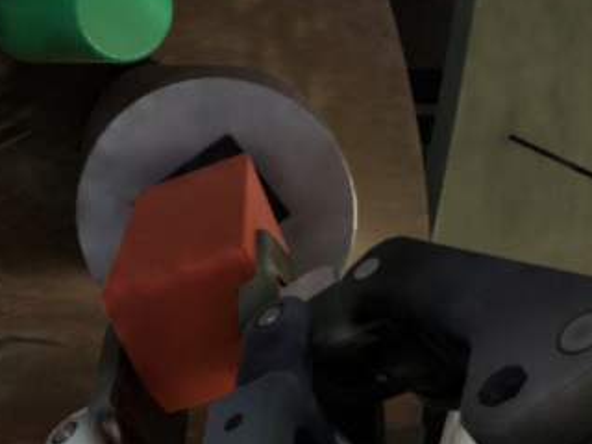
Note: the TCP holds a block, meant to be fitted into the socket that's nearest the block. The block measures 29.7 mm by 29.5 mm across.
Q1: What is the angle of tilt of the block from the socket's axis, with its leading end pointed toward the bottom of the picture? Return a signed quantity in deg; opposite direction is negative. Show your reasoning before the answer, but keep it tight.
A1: Leading end at [214, 222]
50 mm back along its center line: [201, 315]
If it were straight, that would be at [200, 285]
The difference has a component of 30.5 px toward the bottom of the picture
At about 4.68 px/mm, that's 30.5 / 4.68 = 6.5 mm
Its rear end leans asin(6.5 / 50) = 7° that way, so its leading end points toward the top of the picture
Answer: -7
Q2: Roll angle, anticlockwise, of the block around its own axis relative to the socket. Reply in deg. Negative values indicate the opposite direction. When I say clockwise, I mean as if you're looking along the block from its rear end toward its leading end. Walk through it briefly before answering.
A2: Across its leading end, its midline runs from [159, 240] to [269, 202]
Matched to the socket, that would run from [167, 253] to [261, 190]
So it's rolled about 15° clockwise
Answer: -15
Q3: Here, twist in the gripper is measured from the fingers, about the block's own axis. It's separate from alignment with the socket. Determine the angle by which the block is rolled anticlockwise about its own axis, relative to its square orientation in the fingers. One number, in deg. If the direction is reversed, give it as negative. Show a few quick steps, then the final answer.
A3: Across its leading end, its midline runs from [159, 240] to [269, 202]
Square in the fingers, that would run from [167, 252] to [262, 190]
So it's rolled about 14° clockwise
Answer: -14
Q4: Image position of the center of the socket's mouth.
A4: [215, 218]
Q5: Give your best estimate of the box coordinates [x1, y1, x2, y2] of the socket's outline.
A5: [127, 131, 303, 301]
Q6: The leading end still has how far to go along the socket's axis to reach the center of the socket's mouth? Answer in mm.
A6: Can't tell exactly when looking along the axis: probably 0 to 23 mm. A look from the side would help.
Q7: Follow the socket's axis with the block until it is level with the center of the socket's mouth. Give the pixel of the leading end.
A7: [214, 218]
